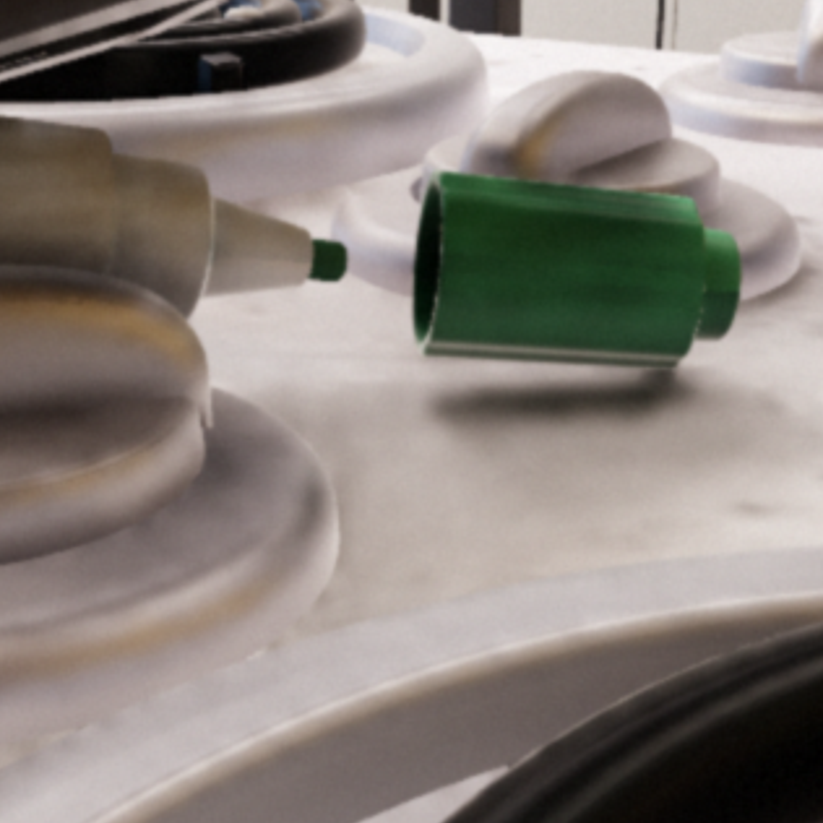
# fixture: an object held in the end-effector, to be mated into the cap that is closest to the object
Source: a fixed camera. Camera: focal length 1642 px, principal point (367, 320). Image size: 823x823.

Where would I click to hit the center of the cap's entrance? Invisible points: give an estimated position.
(426, 262)
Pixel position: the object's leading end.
(342, 262)
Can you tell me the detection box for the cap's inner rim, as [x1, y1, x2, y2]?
[413, 183, 440, 341]
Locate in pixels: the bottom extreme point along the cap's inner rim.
(420, 341)
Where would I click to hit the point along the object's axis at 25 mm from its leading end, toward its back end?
(55, 230)
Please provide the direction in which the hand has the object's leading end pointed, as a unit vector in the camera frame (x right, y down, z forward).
[0.93, 0.09, 0.36]
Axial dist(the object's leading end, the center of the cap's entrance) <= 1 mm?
no
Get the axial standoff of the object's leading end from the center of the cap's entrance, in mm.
7.8 mm
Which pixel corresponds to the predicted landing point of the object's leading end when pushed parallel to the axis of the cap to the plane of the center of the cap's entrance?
(431, 269)
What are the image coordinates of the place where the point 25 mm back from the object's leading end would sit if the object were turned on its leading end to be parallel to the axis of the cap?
(50, 239)
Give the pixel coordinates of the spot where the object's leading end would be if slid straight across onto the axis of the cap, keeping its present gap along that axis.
(339, 255)
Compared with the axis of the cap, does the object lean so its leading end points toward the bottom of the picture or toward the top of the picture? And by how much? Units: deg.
down, 2 degrees
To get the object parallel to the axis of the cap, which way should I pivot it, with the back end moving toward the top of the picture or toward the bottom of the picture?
down
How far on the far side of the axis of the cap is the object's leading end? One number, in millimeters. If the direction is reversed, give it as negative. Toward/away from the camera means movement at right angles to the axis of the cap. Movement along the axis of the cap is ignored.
-3.1
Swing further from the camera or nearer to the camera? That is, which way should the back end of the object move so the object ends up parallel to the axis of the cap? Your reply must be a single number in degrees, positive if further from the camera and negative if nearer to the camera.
14
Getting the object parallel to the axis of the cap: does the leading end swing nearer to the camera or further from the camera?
nearer
